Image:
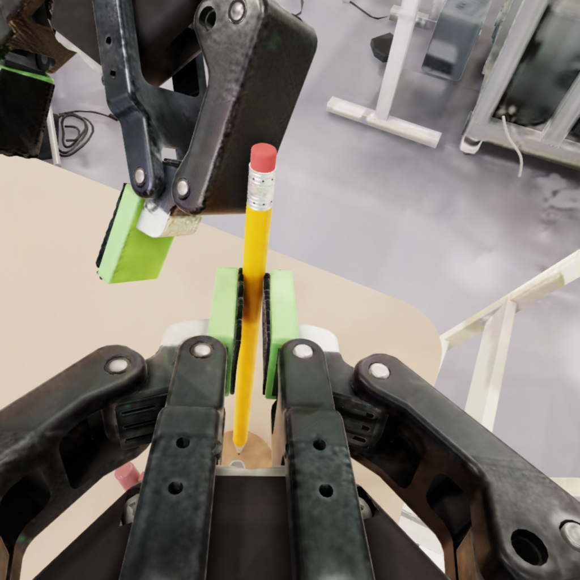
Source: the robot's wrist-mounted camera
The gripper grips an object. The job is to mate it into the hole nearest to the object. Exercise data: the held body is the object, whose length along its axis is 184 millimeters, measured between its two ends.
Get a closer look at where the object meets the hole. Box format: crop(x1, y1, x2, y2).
crop(180, 420, 280, 520)
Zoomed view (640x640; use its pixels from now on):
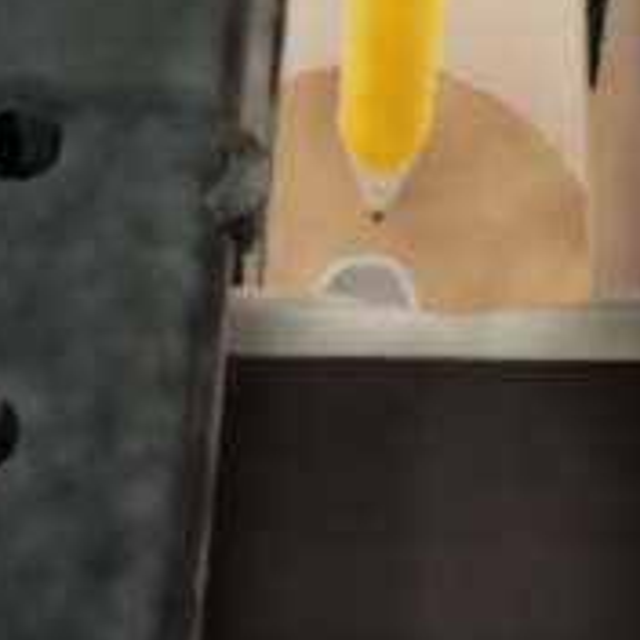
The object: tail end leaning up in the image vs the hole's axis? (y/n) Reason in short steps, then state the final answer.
Lower end at (376, 218)
30 mm back along its center line: (390, 56)
If it were straight, that would be at (365, 129)
The difference has a component of 75.1 px up in the image
At about 13.07 px/mm, that's 75.1 / 13.07 = 5.7 mm
Its tail end leans asin(5.7 / 30) = 11° that way, so its lower end points down in the image
=> Yes
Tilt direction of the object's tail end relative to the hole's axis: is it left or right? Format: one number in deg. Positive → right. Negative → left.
3
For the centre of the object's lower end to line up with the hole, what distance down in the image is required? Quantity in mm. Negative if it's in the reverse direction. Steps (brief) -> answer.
Lower end at (376, 218), hole at (362, 312)
Gap along the axis ≈ 3.0 mm
Pushed straight in, it lands at (378, 227)
Its miss has a component of 85.3 px up in the image
Scale that way ≈ 12.19 px/mm
Offset = 85.3 / 12.19 = 7.0 mm
=> 7.0
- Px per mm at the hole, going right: 11.7
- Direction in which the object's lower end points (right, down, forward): [-0.12, 0.69, 0.71]
